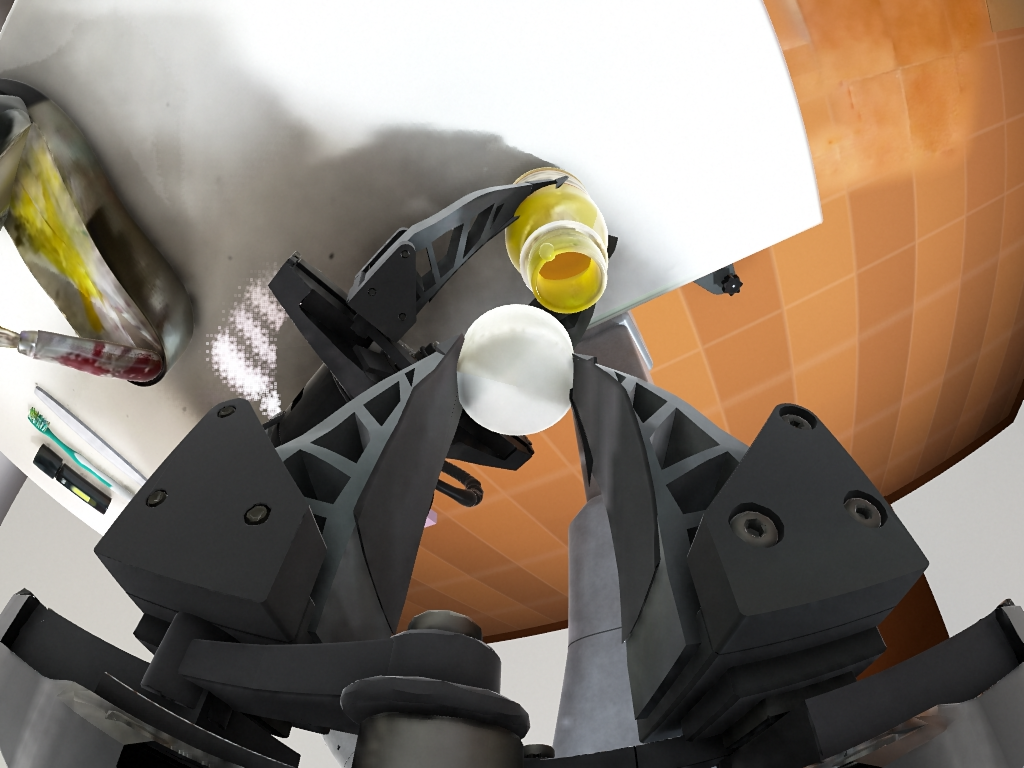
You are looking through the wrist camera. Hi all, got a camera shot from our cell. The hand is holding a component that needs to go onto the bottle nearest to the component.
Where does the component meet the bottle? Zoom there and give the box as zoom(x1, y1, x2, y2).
zoom(290, 150, 630, 490)
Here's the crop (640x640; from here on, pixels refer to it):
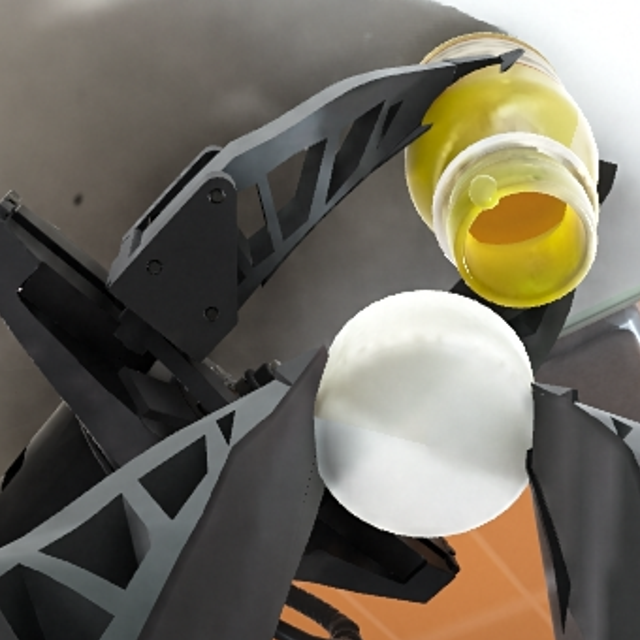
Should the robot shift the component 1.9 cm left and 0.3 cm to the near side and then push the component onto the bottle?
Not yet. That move goes the wrong way. Tilt the component's back end 13° to the far side, pivoting on its leading end. Move the component 1.9 cm right and 0.3 cm to the near side. Then guide it straight on.
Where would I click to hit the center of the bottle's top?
(523, 245)
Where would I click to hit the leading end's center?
(427, 390)
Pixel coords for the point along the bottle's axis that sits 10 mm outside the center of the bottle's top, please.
(531, 274)
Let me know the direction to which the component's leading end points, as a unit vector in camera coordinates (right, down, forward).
[0.02, -0.48, 0.87]
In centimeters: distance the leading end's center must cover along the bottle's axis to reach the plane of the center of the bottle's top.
3.2 cm
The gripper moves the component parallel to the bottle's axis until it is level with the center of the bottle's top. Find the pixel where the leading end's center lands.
(420, 279)
